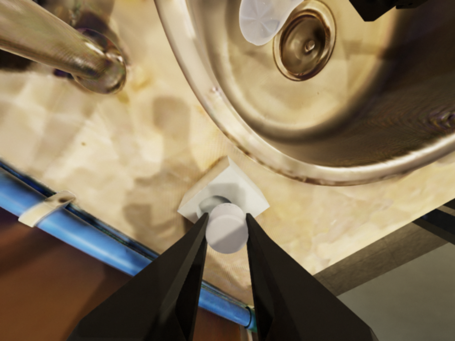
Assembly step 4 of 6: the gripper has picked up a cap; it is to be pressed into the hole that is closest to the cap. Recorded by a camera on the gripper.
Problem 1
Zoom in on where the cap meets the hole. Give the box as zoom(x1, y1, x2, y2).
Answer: zoom(180, 180, 290, 290)
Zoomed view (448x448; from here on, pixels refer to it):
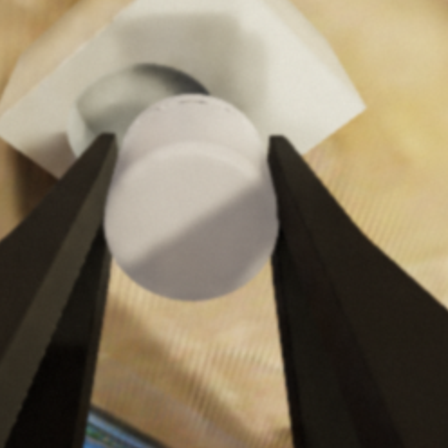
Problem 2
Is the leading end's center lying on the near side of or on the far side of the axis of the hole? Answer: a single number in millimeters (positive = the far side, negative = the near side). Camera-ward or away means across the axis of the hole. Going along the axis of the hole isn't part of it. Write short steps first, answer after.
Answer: Leading end at x=192, y=161, hole at x=144, y=128
Gap along the axis ≈ 11.9 mm
Pushed straight in, it lands at x=188, y=125
Its miss has a component of 1.5 px to the near side
Scale that way ≈ 3.51 px/mm
Offset = 1.5 / 3.51 = 0.4 mm
Answer: -0.4
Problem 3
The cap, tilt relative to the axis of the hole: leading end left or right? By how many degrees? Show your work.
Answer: Leading end at x=192, y=161
20 mm back along its center line: x=191, y=222
If it were straight, that would be at x=199, y=241
The difference has a component of 7.8 px left
At about 5.65 px/mm, that's 7.8 / 5.65 = 1.4 mm
Its rear end leans asin(1.4 / 20) = 4° that way, so its leading end points right
Answer: Right, 4°
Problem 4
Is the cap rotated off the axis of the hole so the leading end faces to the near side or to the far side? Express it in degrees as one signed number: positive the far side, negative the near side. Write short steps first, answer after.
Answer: If it were straight, the cap would be seen about 42° from end-on
It's seen about 30° from end-on
Its rear end leans 42 - 30 = 12° to the near side, so its leading end points to the far side
Answer: 12
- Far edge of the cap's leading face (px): x=192, y=226
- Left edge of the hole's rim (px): x=67, y=132
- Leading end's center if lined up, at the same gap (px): x=143, y=165
